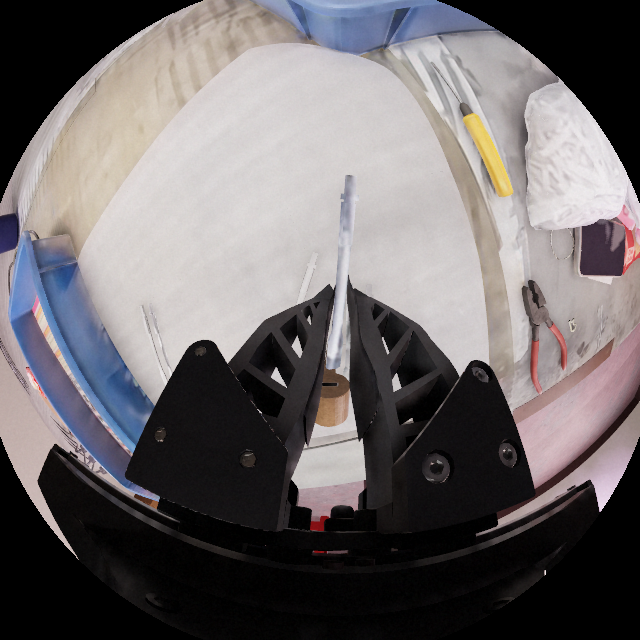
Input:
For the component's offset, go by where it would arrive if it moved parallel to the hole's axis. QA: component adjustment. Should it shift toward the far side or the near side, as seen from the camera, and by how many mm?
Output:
Far side, 3.0 mm
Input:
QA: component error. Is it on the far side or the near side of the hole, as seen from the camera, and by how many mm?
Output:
Near side, 3.0 mm
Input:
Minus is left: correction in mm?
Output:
-2.2 mm
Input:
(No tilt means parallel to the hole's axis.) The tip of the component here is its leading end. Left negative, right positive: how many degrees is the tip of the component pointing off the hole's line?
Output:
-4°
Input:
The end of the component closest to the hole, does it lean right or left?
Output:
It leans left.
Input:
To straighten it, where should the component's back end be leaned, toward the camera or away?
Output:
It should be leaned away from the camera.
